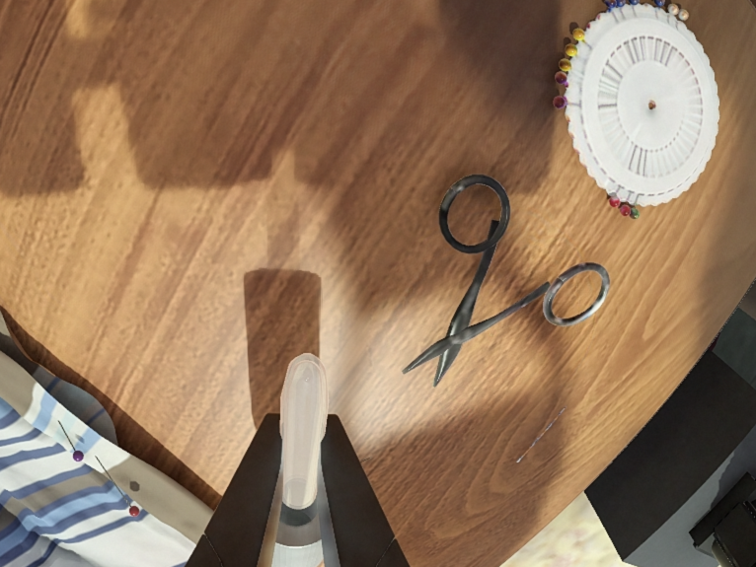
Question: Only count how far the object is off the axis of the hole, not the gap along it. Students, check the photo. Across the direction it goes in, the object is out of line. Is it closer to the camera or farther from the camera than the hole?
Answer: Farther

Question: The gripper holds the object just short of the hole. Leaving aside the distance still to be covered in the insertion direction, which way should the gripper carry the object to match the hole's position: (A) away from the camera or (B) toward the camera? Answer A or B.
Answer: B

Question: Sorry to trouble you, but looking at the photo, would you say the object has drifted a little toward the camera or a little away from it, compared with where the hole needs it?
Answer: away
